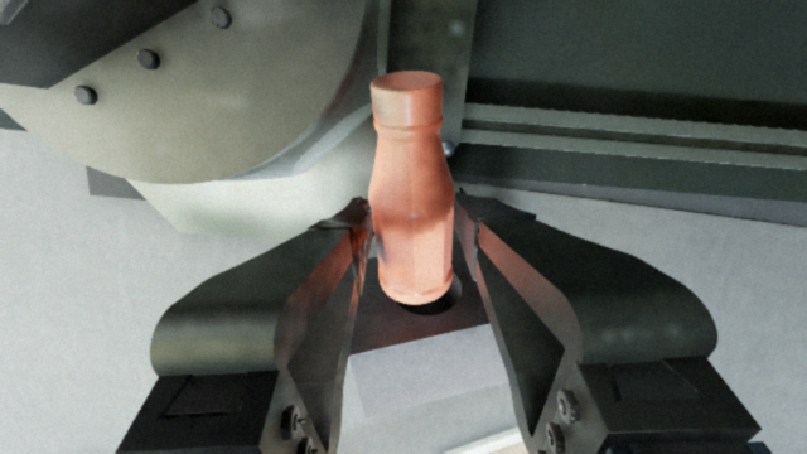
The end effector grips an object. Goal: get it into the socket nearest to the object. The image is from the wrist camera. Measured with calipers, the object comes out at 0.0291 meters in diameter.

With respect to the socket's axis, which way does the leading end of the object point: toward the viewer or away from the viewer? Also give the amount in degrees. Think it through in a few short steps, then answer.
If it were straight, the object would be seen about 44° from end-on
It's seen about 43° from end-on
Its tail end leans 44 - 43 = 1° toward the viewer, so its leading end points away from the viewer
=> away, 1°

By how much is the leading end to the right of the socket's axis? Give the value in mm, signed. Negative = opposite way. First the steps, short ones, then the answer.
Leading end at (415, 277), socket at (426, 287)
Gap along the axis ≈ 11.3 mm
Pushed straight in, it lands at (416, 296)
Its miss has a component of 10.2 px to the left
Scale that way ≈ 2.35 px/mm
Offset = 10.2 / 2.35 = 4.3 mm
=> -4.3

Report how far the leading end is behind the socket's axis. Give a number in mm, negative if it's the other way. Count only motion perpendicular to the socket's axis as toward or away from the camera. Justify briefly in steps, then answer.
Leading end at (415, 277), socket at (426, 287)
Gap along the axis ≈ 11.3 mm
Pushed straight in, it lands at (416, 296)
Its miss has a component of 9.1 px toward the viewer
Scale that way ≈ 1.8 px/mm
Offset = 9.1 / 1.8 = 5.1 mm
=> -5.1

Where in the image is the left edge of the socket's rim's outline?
(391, 288)

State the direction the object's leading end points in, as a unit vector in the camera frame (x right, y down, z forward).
[0.06, 0.78, 0.62]

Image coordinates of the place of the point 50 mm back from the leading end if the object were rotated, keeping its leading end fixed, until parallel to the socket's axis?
(410, 166)
